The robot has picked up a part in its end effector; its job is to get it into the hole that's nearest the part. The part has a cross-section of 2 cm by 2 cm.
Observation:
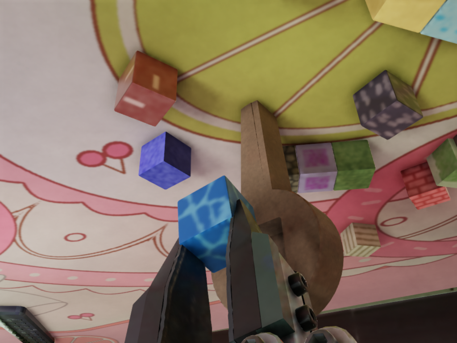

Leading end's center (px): [234, 239]
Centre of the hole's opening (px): [260, 250]
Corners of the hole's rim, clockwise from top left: [237, 233], [280, 216], [287, 269], [239, 284]
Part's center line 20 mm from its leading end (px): [202, 207]
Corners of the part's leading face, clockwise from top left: [208, 230], [253, 207], [264, 249], [213, 274]
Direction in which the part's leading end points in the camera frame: [0.53, 0.61, 0.59]
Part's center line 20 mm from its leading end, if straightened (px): [195, 220]
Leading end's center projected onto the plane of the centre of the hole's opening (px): [264, 255]

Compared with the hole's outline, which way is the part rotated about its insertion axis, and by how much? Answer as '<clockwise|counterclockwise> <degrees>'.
counterclockwise 13

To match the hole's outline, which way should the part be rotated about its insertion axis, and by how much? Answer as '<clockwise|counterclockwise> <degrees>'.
clockwise 13

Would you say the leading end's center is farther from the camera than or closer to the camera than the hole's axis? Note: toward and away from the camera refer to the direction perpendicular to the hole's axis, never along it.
Closer

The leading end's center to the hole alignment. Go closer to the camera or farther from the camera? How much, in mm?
Farther, 2.9 mm

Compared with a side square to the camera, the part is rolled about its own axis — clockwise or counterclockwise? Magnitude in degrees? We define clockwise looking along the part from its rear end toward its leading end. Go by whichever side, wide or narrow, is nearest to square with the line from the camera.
Clockwise, 26°

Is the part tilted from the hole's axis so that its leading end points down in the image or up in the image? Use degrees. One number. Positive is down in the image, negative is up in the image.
13

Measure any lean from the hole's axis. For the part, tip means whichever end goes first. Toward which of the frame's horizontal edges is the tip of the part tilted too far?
Toward the bottom edge
